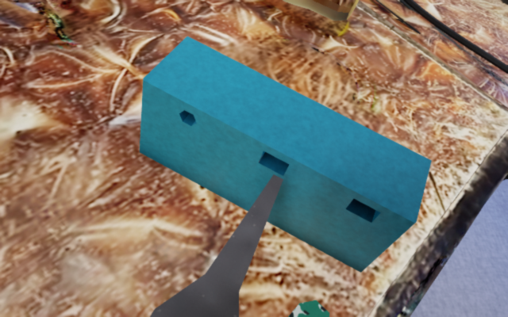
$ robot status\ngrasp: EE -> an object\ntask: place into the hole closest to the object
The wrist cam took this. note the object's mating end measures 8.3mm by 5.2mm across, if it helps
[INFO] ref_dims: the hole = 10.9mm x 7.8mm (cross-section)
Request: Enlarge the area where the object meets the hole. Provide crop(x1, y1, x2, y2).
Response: crop(230, 130, 330, 230)
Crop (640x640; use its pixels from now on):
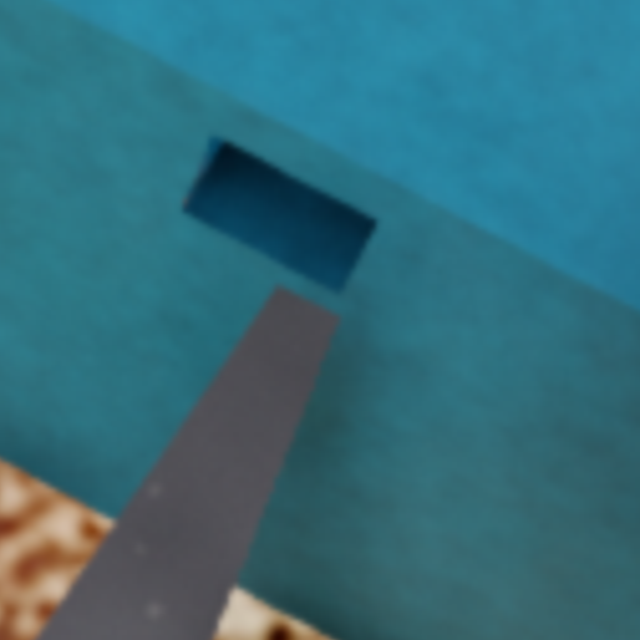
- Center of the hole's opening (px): (277, 215)
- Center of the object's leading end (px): (295, 328)
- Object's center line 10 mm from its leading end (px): (234, 445)
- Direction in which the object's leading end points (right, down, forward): [0.37, -0.61, 0.70]
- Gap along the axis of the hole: 7.0 mm
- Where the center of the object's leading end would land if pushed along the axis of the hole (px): (341, 246)
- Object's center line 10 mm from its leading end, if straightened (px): (226, 454)
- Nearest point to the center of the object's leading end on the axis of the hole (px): (230, 296)
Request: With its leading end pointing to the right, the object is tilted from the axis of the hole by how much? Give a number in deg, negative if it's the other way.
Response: -1
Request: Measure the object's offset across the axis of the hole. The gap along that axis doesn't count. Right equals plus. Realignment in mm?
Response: -4.2 mm
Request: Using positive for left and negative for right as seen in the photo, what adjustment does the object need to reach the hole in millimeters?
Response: +4.2 mm
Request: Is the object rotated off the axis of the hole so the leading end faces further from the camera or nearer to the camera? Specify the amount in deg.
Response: Further, 6 degrees
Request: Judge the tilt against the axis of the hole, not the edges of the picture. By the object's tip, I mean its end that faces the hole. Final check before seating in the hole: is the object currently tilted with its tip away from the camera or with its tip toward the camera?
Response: It is tilted with its tip 6° away from the camera.
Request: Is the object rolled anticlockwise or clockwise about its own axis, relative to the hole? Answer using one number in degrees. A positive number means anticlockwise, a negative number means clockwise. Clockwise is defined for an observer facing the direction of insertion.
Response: 1
